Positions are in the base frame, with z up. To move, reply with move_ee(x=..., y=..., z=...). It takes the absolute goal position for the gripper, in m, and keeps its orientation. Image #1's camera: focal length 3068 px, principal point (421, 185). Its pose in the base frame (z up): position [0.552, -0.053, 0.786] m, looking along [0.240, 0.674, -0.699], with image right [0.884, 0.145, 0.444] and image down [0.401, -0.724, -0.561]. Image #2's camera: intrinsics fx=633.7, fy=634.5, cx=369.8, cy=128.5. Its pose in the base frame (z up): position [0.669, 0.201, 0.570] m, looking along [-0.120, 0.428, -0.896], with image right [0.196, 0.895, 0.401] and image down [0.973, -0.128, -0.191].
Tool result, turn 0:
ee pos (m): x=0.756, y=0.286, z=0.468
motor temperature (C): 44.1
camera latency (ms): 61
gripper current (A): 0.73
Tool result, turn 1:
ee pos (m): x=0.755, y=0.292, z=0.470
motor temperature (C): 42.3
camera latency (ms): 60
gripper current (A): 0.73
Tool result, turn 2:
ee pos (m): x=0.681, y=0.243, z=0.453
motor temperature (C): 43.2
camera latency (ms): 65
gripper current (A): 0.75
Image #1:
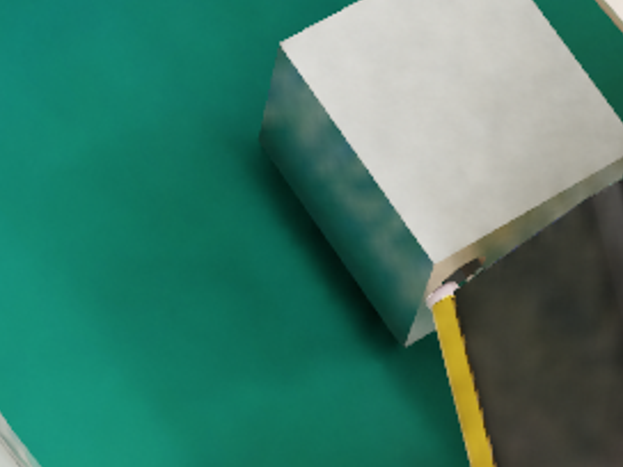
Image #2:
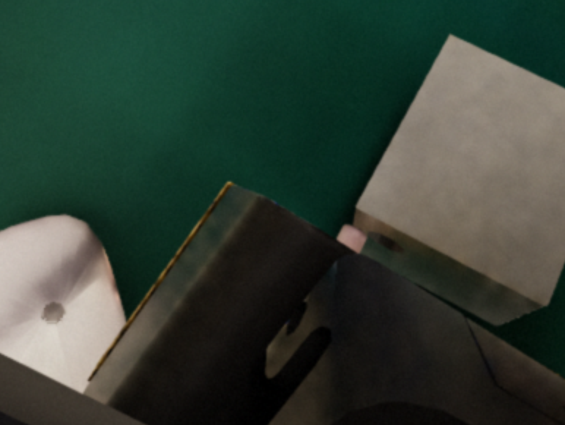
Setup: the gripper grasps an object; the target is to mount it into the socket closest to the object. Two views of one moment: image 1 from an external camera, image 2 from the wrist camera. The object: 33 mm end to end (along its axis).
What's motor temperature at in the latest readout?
43.2 C
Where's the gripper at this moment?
x=0.681, y=0.243, z=0.453
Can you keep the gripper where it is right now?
move_ee(x=0.681, y=0.243, z=0.453)
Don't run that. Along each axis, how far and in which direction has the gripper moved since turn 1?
x=-0.074, y=-0.049, z=-0.017
